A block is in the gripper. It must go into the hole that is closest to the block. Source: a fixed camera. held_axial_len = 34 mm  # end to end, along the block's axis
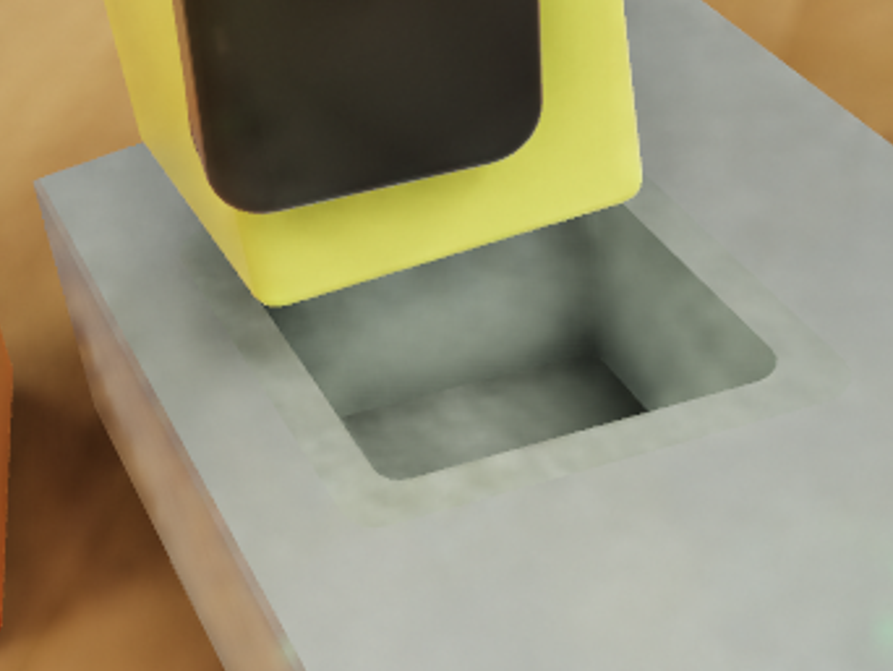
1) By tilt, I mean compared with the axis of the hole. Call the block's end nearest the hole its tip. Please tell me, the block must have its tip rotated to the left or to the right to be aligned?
To the left.
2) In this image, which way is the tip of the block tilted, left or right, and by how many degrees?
Right, 2 degrees
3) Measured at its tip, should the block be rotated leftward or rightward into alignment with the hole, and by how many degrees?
Leftward, 2°
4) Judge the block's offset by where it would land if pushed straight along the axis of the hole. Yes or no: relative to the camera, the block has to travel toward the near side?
Yes
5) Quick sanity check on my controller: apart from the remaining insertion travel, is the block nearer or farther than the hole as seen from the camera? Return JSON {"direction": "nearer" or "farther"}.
{"direction": "farther"}
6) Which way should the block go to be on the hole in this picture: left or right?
right
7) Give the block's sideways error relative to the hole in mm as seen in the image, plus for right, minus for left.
-7.1 mm
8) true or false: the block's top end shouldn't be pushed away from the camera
true
